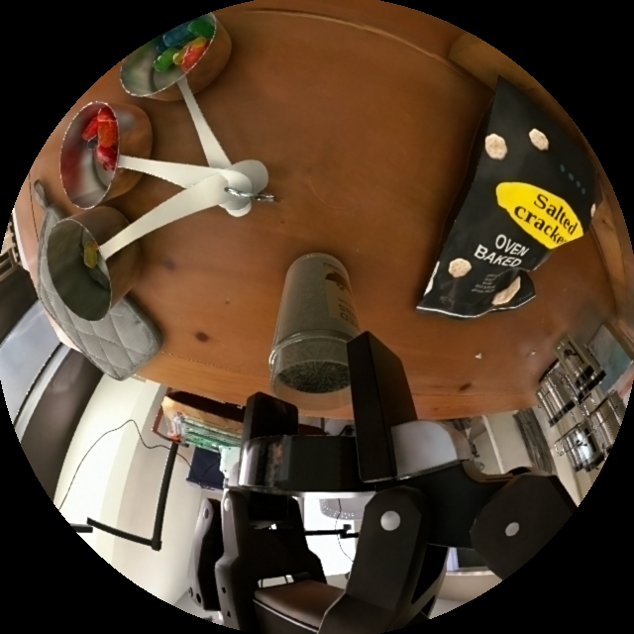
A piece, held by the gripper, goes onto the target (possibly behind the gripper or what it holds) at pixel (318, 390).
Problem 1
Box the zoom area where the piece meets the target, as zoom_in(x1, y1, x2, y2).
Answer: zoom_in(190, 270, 460, 540)
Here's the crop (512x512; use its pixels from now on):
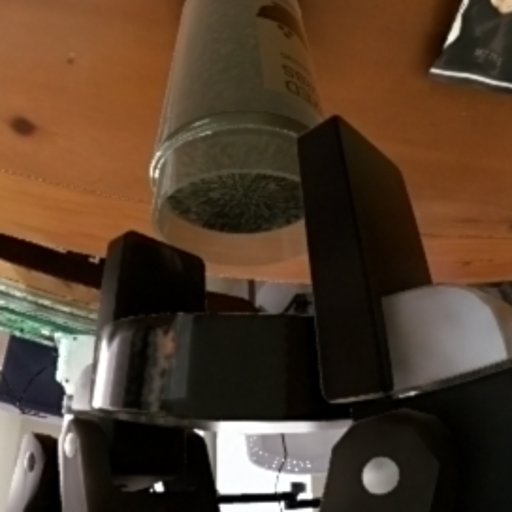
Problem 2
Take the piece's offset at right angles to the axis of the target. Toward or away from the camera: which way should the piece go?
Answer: Away from the camera
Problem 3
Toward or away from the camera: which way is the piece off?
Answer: Toward the camera
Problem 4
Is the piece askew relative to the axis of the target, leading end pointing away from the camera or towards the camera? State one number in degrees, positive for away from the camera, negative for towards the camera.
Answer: -3
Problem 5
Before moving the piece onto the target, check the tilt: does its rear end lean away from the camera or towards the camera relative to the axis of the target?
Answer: Away
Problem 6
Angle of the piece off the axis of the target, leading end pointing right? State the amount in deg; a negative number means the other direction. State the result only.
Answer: +2
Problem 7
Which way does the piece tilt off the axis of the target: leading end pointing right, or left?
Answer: Right
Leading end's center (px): (246, 353)
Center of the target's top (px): (244, 227)
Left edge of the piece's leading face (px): (106, 341)
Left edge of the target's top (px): (151, 227)
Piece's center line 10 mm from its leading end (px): (244, 414)
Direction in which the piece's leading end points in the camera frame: [0.03, -0.67, 0.75]
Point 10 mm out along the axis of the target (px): (244, 269)
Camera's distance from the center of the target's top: 9.2 cm
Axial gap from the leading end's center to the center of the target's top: 31 mm
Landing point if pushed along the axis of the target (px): (243, 198)
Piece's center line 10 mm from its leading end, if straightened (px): (247, 414)
